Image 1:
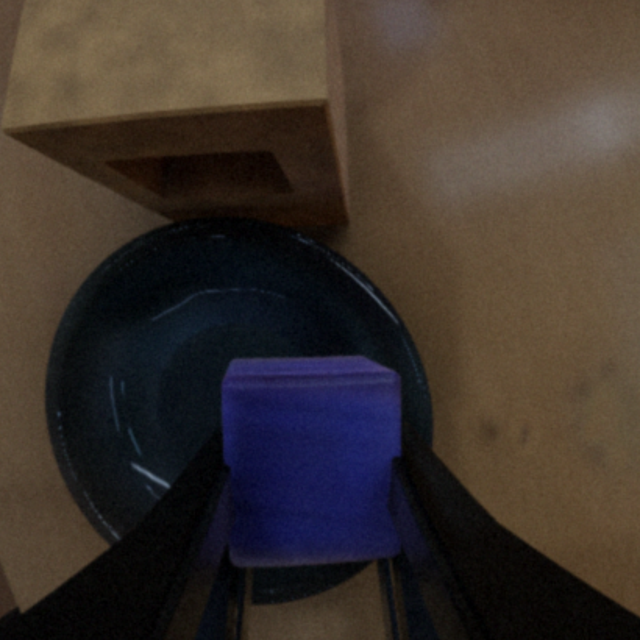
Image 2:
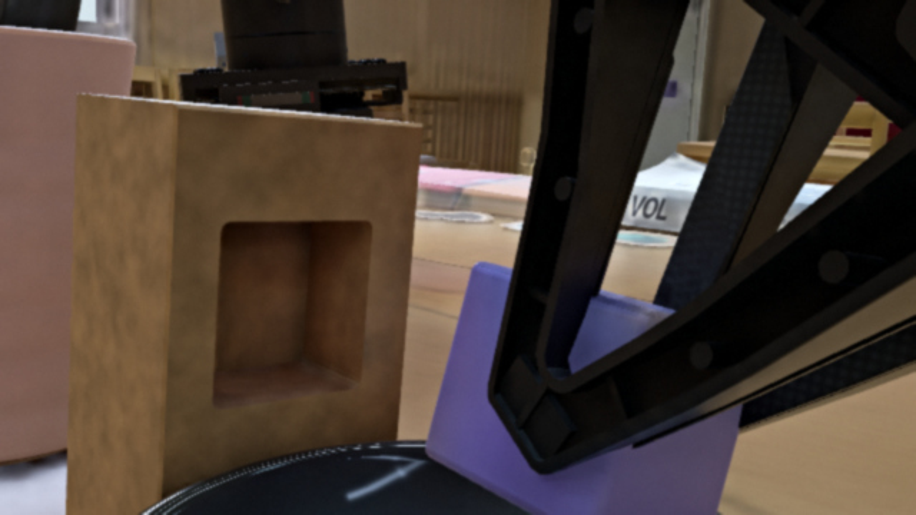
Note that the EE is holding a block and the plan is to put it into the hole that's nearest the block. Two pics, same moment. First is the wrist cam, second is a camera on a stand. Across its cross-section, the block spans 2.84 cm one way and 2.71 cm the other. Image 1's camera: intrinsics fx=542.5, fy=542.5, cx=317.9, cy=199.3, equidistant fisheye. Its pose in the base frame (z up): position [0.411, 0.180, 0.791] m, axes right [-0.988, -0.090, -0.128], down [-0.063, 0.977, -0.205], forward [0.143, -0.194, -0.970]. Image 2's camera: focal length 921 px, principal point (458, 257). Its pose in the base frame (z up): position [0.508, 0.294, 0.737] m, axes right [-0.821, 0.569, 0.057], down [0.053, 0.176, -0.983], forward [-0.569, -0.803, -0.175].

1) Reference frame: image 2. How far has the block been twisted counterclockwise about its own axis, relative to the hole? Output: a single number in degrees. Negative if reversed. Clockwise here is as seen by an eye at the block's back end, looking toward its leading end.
-12

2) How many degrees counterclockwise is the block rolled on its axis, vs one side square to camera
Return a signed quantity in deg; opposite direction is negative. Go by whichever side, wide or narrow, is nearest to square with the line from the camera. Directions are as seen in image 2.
10

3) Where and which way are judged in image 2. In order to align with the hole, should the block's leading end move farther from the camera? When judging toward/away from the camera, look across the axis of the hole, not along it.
No

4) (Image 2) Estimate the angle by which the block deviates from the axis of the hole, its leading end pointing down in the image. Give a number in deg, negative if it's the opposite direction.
-1

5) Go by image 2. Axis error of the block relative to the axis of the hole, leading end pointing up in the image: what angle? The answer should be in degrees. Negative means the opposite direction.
1
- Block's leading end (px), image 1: (304, 365)
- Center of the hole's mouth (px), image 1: (207, 178)
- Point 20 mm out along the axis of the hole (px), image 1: (206, 290)
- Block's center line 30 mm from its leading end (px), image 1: (308, 525)
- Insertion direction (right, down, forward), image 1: [-0.03, -0.98, 0.21]
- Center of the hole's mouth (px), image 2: (296, 311)
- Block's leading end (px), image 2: (509, 364)
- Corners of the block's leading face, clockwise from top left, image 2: (469, 257), (589, 286), (544, 458), (418, 454)
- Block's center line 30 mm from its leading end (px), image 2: (676, 431)
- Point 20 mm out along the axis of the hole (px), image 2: (368, 339)
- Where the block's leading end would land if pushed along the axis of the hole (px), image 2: (376, 316)
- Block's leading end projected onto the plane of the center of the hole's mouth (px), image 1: (300, 177)

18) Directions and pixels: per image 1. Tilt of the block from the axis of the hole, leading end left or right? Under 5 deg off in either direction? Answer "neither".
neither
